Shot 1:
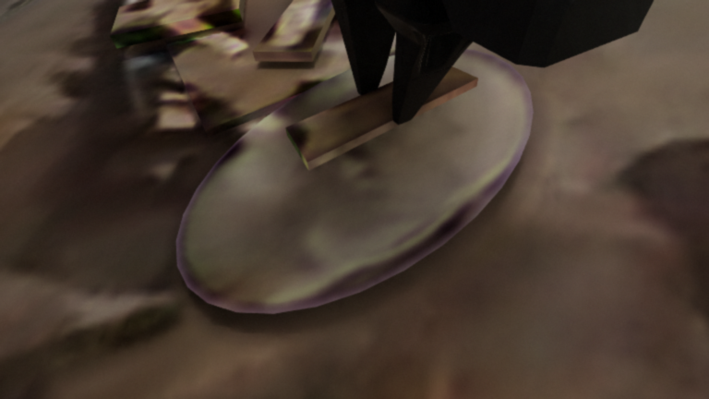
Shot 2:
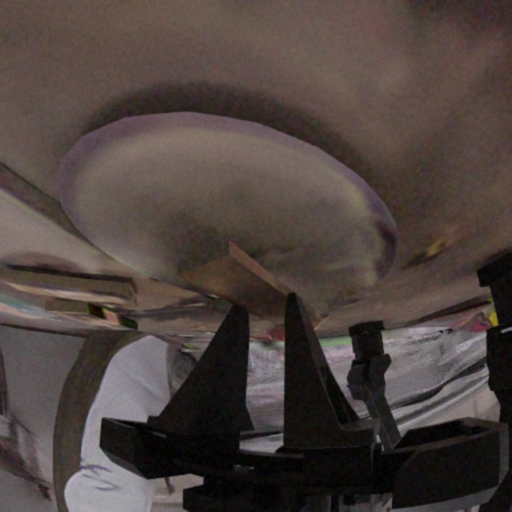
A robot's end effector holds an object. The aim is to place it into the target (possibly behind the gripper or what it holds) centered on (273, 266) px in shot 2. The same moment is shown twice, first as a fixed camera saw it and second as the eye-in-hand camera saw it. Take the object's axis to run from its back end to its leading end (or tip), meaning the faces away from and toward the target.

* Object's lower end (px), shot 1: [383, 111]
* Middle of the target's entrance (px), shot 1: [369, 148]
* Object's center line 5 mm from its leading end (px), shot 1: [383, 104]
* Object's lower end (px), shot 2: [265, 295]
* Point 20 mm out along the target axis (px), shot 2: [275, 298]
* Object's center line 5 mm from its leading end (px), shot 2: [266, 304]
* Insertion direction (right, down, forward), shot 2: [-0.05, -0.91, 0.41]
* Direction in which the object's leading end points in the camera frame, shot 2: [-0.02, -0.89, 0.46]
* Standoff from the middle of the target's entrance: 21 mm
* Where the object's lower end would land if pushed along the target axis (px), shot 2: [263, 260]
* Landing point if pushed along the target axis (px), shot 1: [384, 139]
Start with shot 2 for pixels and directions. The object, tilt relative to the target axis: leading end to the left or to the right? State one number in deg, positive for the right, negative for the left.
+2
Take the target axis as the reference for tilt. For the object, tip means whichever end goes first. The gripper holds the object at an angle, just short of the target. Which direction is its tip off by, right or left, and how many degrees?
Right, 2 degrees
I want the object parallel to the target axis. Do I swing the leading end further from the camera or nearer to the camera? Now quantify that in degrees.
Nearer, 3°
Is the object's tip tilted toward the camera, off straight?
No.
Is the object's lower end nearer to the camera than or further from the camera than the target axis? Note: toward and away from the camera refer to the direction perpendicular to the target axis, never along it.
Nearer
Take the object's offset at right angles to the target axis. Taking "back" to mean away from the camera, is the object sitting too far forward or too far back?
too far forward
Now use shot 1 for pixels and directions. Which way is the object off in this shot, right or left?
It's off to the right.
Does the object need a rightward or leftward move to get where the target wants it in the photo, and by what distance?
Leftward, 9 mm
